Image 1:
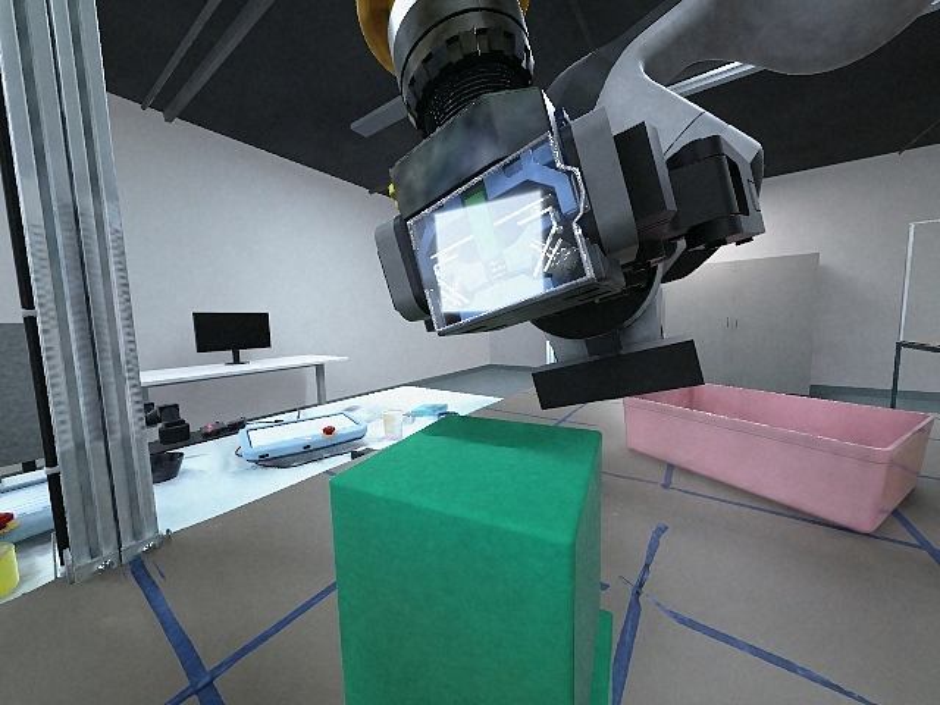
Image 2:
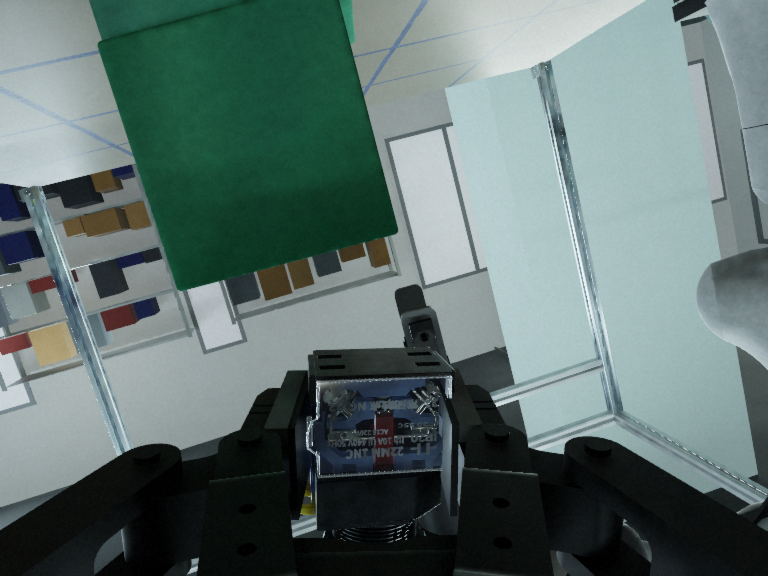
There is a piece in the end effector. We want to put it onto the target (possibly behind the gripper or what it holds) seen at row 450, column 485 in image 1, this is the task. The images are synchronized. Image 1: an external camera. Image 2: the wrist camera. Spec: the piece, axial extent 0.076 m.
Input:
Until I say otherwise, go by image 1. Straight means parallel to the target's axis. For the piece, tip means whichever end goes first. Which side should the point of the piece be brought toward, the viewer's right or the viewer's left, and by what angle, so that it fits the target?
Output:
The viewer's left, 14°

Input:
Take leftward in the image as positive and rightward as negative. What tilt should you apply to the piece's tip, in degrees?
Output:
14°

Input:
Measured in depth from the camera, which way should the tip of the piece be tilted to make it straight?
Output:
Away from the camera

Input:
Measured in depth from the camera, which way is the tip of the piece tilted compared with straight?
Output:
Toward the camera

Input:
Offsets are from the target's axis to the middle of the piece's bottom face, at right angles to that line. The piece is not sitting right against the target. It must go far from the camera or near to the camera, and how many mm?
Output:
Far from the camera, by 3.0 mm.

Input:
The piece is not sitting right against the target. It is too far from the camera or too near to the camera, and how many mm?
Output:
Too near to the camera, by 3.0 mm.

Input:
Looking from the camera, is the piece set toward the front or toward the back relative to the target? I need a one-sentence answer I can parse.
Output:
It is set toward the front.

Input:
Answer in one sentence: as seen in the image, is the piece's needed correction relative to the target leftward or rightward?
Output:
Its needed correction is leftward.

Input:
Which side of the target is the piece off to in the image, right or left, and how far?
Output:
Right, 10.7 mm

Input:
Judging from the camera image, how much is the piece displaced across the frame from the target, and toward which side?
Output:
10.7 mm toward the right
